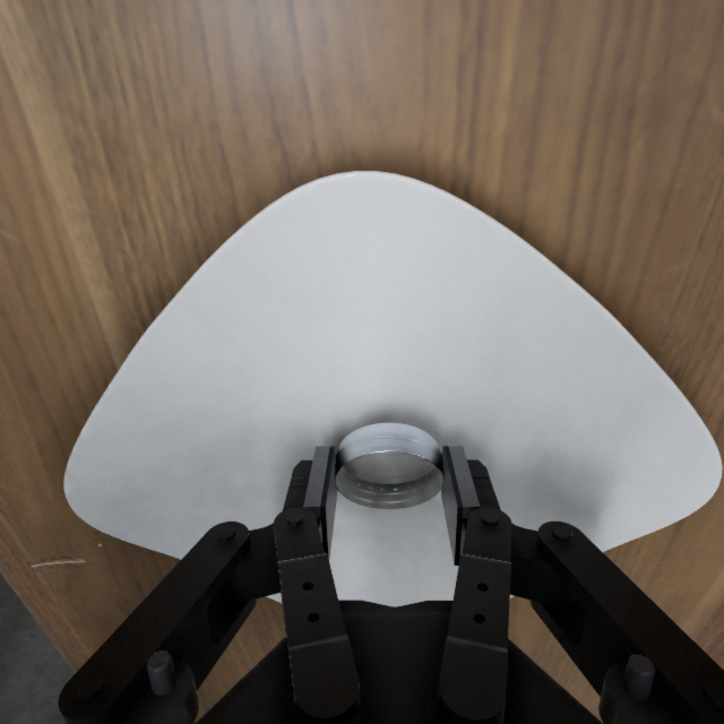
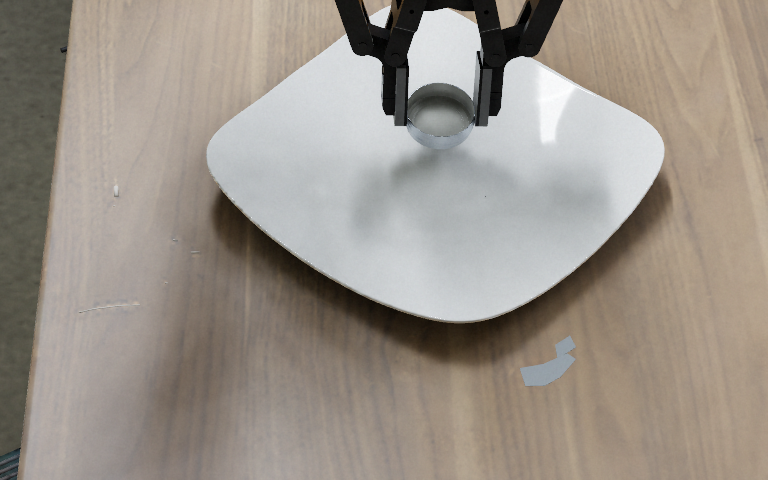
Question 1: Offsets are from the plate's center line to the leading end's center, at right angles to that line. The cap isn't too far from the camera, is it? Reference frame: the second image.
Yes, it is.

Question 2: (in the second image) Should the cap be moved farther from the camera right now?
No

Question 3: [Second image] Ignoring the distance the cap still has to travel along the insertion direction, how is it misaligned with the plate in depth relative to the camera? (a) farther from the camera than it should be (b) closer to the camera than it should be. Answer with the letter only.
a

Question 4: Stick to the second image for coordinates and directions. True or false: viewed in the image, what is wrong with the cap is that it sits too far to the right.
False

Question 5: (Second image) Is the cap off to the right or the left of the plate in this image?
The left

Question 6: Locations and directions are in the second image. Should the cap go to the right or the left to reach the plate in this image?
The right

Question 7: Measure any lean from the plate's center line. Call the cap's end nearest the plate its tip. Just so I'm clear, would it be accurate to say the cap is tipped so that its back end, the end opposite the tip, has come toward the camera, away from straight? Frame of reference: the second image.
Yes

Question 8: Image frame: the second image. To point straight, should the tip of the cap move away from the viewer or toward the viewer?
toward

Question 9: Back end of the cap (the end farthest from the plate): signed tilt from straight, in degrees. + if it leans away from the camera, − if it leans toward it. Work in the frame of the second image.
-9°
